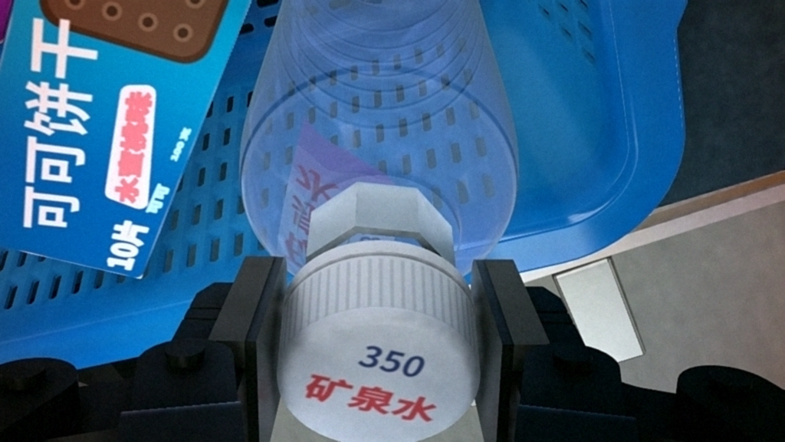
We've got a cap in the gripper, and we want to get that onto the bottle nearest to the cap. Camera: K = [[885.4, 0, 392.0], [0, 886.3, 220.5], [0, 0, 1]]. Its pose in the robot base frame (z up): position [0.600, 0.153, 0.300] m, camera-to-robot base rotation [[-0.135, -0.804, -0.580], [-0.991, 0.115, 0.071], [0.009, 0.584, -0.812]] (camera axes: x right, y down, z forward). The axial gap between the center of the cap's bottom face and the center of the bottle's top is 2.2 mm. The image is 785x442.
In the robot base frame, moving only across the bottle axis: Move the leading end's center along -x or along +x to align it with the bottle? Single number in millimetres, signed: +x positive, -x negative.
3

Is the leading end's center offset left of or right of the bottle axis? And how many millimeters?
0 mm

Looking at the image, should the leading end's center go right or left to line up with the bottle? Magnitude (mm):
0 mm

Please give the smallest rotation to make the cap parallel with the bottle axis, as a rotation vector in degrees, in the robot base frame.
[0, 4, 0]

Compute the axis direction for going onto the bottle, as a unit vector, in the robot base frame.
[0.00, 0.00, -1.00]

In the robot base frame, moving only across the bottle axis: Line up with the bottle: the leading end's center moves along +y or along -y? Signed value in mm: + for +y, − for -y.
0

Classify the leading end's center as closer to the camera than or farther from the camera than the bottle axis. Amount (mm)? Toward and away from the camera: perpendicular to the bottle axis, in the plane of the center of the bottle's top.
farther, 3 mm

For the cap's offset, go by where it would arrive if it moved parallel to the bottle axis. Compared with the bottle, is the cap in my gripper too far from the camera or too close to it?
It's too far from the camera.

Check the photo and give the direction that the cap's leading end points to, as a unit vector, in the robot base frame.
[0.06, 0.00, -1.00]

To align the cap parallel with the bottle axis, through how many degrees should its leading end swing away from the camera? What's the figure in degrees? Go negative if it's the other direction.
3.5

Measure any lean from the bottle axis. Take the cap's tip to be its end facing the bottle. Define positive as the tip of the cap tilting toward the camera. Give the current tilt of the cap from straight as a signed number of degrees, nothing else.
3.5

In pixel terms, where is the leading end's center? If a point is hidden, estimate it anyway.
(378, 311)

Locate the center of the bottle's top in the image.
(378, 288)

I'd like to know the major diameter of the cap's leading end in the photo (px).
191 px

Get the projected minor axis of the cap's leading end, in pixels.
135 px

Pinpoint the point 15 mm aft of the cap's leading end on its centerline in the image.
(378, 378)

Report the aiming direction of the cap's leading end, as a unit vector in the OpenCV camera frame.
[-0.01, -0.63, 0.77]

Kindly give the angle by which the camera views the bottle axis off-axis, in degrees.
40.1°

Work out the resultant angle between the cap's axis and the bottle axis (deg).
3.5°
